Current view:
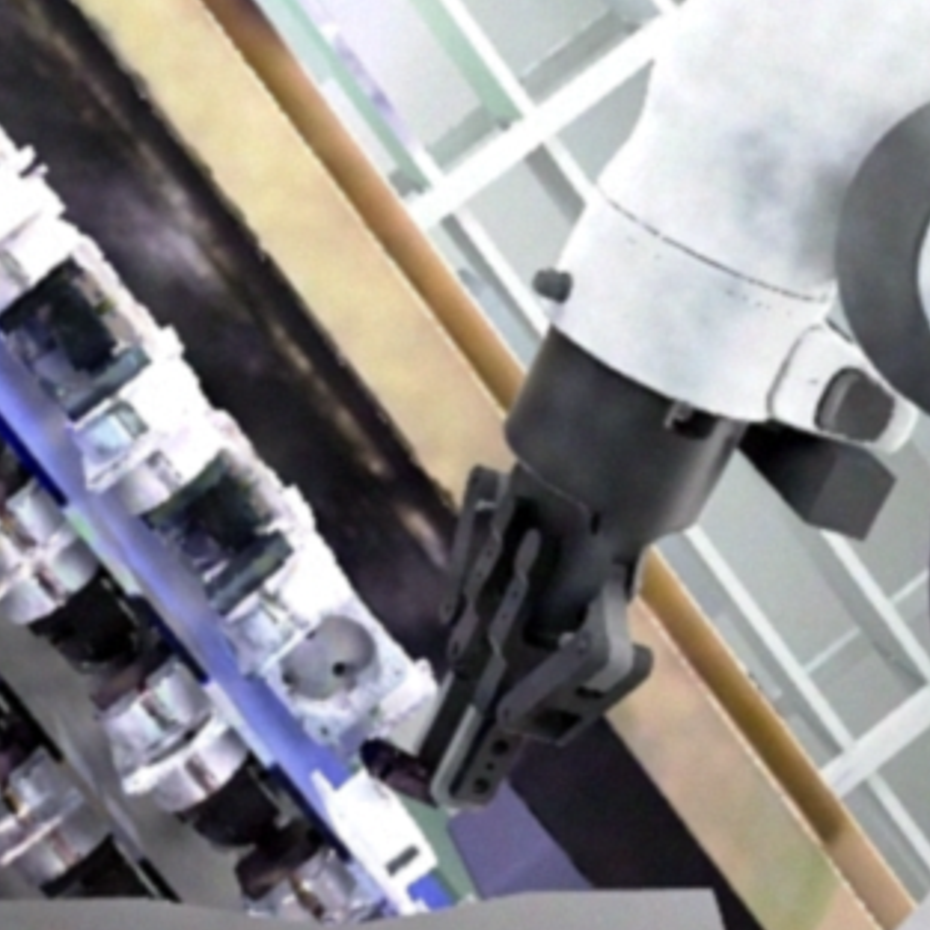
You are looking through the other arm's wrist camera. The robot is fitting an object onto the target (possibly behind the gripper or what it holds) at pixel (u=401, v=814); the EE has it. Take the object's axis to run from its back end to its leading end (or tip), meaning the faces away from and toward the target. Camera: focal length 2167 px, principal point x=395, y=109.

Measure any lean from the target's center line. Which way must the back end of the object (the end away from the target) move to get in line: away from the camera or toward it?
Away from the camera

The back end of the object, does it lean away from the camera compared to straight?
No

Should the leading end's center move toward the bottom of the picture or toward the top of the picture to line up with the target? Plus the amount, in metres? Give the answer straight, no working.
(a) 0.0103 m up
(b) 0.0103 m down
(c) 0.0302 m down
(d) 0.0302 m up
b

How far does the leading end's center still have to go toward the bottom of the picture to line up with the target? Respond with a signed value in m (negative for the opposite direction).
0.0103

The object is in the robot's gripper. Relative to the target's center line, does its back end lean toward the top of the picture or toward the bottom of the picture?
up

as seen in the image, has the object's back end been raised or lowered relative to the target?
it's been raised.
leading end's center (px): x=397, y=779
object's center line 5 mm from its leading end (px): x=405, y=768
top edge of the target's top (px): x=366, y=765
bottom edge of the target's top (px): x=437, y=863
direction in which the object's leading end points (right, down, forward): [-0.60, 0.79, 0.09]
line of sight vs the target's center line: 85 deg
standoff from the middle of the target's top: 0.0063 m
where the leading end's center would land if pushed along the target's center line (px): x=382, y=790
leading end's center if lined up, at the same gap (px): x=415, y=802
